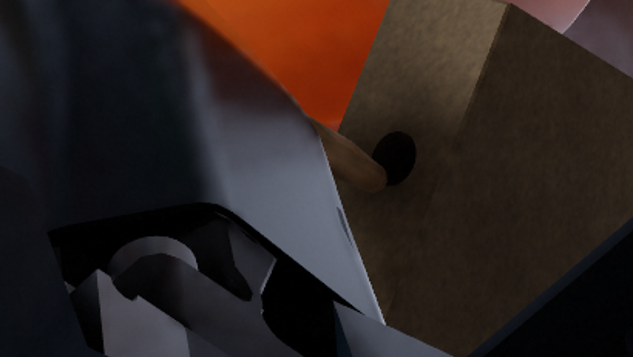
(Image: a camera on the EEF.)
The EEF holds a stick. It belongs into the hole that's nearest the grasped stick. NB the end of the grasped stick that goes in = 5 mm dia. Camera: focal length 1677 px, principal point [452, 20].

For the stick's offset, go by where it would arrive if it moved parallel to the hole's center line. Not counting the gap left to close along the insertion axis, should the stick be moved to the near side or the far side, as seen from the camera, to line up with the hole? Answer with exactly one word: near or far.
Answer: far
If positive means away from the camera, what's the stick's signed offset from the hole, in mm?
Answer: -1 mm
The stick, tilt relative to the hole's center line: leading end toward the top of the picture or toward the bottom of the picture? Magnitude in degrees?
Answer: Down, 4.7°
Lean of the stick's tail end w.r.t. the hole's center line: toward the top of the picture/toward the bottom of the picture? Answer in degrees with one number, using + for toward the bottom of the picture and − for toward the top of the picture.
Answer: -4.7
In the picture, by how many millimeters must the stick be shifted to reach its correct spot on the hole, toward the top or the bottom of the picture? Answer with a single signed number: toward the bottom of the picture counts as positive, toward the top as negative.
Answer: -3 mm
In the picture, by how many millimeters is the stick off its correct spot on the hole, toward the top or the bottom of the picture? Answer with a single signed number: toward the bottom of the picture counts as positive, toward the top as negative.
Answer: +3 mm
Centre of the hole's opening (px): [393, 158]
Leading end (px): [381, 182]
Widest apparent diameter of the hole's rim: 57 px
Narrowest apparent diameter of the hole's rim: 43 px
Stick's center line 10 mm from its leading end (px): [333, 154]
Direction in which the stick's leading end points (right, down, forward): [0.54, 0.41, 0.73]
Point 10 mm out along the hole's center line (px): [343, 136]
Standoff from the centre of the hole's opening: 1 mm
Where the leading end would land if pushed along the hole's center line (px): [388, 185]
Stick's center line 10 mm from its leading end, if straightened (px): [330, 161]
